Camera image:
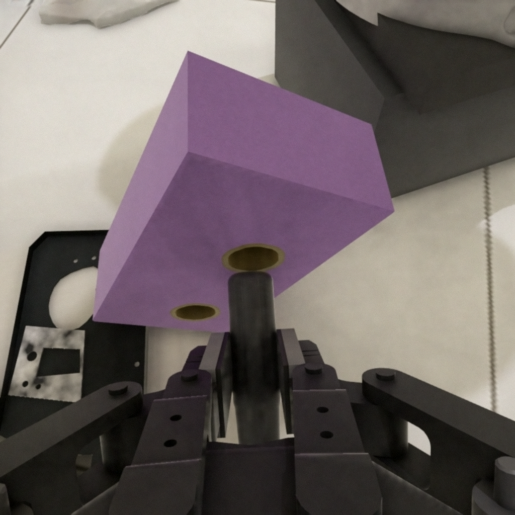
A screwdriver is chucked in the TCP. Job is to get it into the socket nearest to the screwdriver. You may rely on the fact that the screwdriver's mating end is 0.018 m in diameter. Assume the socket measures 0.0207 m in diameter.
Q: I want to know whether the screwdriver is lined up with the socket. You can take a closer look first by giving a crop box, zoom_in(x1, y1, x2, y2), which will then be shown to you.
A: zoom_in(140, 210, 380, 450)
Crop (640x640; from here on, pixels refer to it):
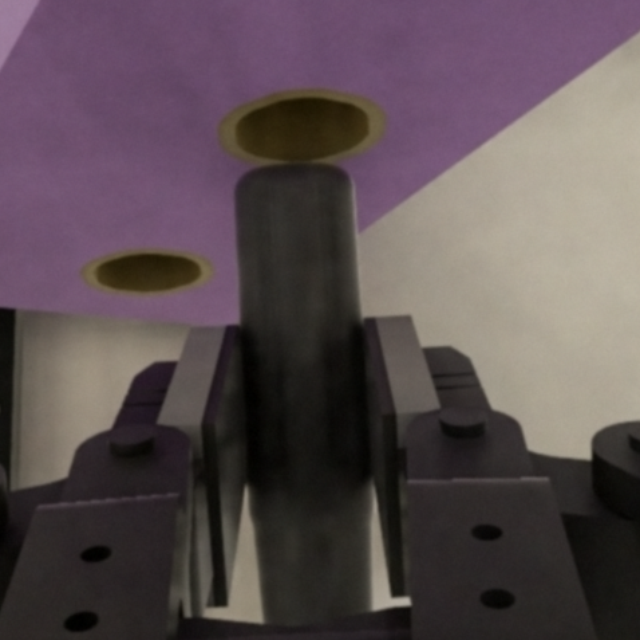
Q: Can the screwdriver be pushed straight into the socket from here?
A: No. Swing the screwdriver's rear end 19 degrees toward the viewer, pivoting on its leading end. Move the screwdriver 2 mm to the right. Then push it straight in.
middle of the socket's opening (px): (302, 131)
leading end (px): (292, 166)
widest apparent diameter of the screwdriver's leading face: 110 px
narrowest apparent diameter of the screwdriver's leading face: 13 px
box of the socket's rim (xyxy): [234, 97, 370, 161]
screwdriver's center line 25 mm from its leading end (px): (302, 339)
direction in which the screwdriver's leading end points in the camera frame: [-0.06, -0.99, 0.15]
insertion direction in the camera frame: [-0.08, -0.88, 0.46]
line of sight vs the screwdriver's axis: 83 degrees
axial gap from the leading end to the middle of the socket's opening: 6 mm
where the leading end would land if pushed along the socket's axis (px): (289, 132)
